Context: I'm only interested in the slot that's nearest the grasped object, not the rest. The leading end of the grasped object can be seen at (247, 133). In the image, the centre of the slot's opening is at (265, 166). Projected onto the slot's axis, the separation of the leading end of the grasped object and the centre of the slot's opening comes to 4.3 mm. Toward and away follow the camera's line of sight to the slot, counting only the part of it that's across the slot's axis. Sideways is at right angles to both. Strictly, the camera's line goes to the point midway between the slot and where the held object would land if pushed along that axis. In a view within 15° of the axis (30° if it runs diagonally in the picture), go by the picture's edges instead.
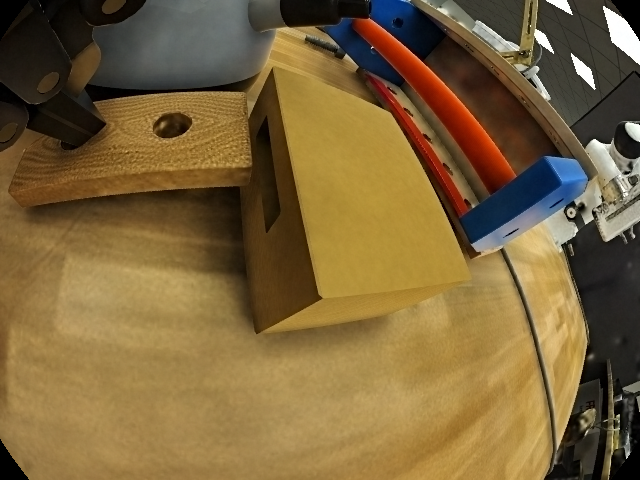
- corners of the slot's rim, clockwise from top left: (266, 113), (281, 212), (266, 234), (255, 137)
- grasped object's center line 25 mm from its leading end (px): (177, 135)
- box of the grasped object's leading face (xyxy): [243, 91, 254, 186]
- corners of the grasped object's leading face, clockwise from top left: (246, 91), (254, 165), (250, 186), (243, 111)
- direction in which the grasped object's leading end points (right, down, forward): [0.92, -0.07, 0.39]
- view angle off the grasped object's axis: 83°
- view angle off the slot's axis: 72°
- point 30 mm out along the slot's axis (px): (167, 153)
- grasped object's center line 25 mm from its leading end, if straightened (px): (178, 122)
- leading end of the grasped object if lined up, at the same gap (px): (252, 164)
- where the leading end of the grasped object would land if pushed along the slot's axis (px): (258, 135)

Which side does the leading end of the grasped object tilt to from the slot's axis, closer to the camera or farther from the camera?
closer

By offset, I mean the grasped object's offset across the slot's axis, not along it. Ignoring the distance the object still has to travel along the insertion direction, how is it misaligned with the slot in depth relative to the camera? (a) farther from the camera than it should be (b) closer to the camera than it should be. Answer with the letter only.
a

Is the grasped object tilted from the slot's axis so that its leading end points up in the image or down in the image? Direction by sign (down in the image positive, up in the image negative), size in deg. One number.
-10

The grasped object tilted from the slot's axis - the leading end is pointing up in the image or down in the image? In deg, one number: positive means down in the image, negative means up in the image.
-10
